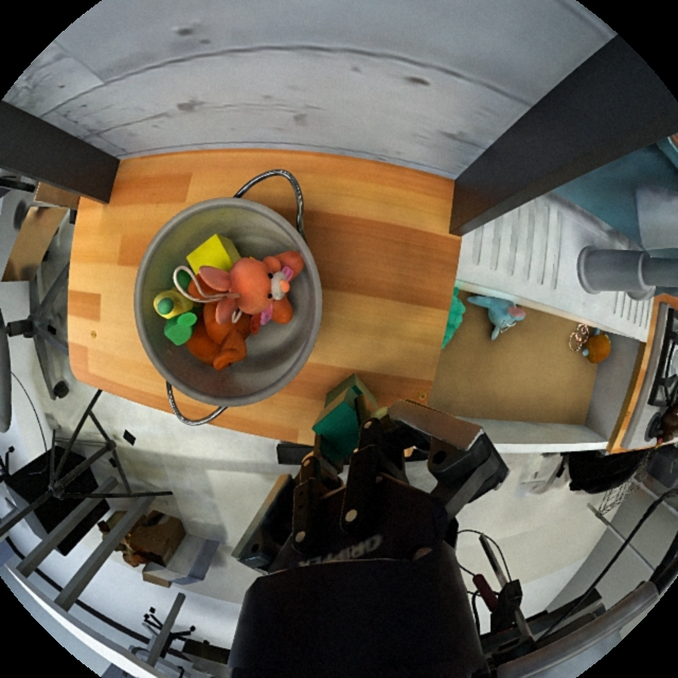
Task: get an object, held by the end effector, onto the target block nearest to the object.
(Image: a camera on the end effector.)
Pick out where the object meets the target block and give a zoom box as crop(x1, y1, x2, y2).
crop(310, 330, 440, 460)
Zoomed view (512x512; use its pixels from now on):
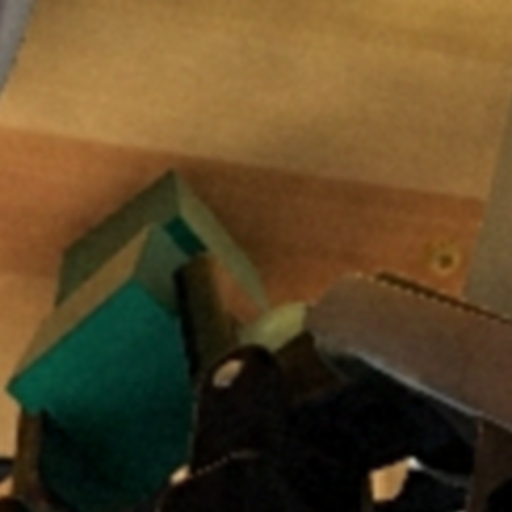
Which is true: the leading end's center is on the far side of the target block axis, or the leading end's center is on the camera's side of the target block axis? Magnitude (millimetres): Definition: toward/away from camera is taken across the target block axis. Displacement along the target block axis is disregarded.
camera's side, 0.2 mm
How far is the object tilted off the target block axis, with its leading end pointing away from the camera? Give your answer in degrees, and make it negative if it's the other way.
+3
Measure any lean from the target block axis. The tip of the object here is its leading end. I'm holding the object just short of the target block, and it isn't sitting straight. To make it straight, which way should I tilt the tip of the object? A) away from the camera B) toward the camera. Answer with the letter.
B
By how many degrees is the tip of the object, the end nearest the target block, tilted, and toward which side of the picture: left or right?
7° to the right
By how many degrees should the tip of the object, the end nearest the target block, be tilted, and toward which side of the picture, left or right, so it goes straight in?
7° to the left
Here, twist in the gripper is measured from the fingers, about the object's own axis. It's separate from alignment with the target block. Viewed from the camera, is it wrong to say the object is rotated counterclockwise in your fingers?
No
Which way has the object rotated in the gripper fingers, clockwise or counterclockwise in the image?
Counterclockwise
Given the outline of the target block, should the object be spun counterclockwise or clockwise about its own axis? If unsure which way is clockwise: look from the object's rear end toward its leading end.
clockwise
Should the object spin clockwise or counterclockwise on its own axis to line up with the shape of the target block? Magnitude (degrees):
clockwise, 7 deg
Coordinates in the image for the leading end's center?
[152, 328]
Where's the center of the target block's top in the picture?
[165, 319]
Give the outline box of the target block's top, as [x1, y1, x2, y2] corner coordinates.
[52, 214, 276, 416]
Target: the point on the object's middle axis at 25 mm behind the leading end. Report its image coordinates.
[134, 388]
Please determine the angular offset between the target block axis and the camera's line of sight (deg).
25 deg
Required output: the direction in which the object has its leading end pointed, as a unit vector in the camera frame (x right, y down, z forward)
[0.14, -0.14, 0.98]
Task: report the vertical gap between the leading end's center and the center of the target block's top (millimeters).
3.9 mm
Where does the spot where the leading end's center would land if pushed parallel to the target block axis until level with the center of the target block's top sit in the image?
[151, 319]
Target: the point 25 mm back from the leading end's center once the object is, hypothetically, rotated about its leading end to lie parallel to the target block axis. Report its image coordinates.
[155, 394]
